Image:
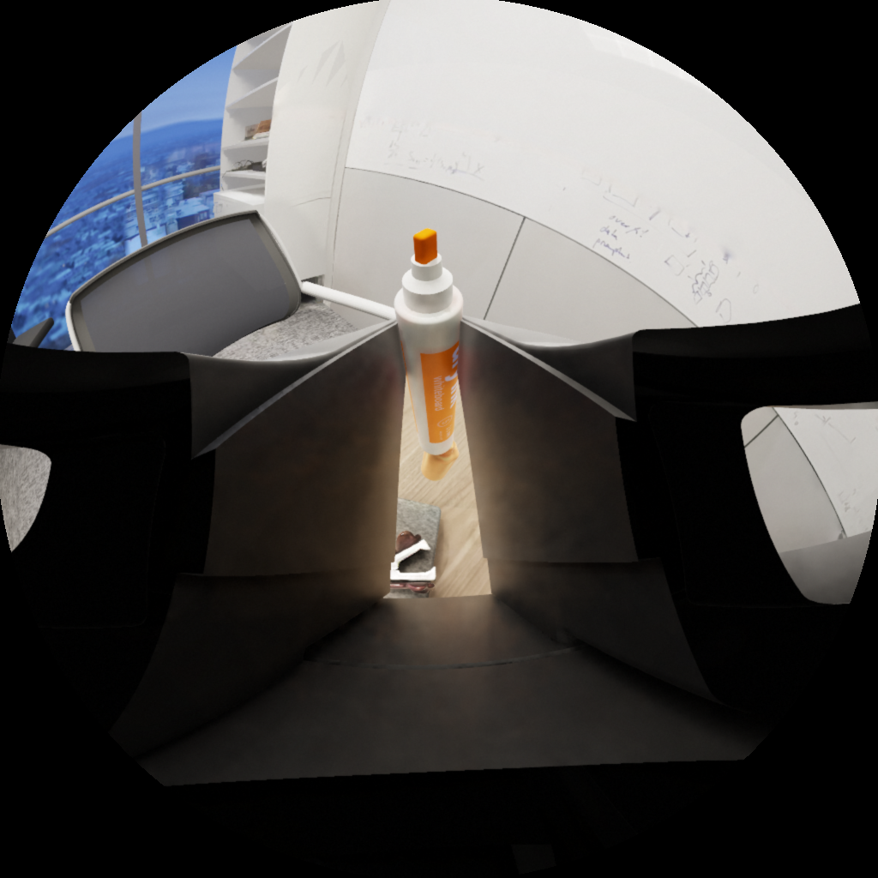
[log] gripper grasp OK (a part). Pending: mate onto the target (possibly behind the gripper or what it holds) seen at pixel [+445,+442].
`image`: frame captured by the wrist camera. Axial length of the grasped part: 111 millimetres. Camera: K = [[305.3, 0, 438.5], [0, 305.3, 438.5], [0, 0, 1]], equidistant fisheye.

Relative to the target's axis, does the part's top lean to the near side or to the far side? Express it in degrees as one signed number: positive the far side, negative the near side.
-20
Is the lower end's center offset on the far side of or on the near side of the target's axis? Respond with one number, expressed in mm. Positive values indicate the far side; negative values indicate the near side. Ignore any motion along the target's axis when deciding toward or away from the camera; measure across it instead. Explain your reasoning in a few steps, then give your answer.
Lower end at (435, 439), target at (445, 442)
Gap along the axis ≈ 6.4 mm
Pushed straight on, it lands at (433, 446)
Its miss has a component of 8.7 px to the near side
Scale that way ≈ 1.45 px/mm
Offset = 8.7 / 1.45 = 6.0 mm
So: -6.0
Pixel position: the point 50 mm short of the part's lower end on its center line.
(433, 386)
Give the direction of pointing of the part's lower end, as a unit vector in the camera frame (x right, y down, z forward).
[0.01, 0.38, 0.92]
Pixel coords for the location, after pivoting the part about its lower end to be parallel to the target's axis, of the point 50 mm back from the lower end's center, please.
(465, 362)
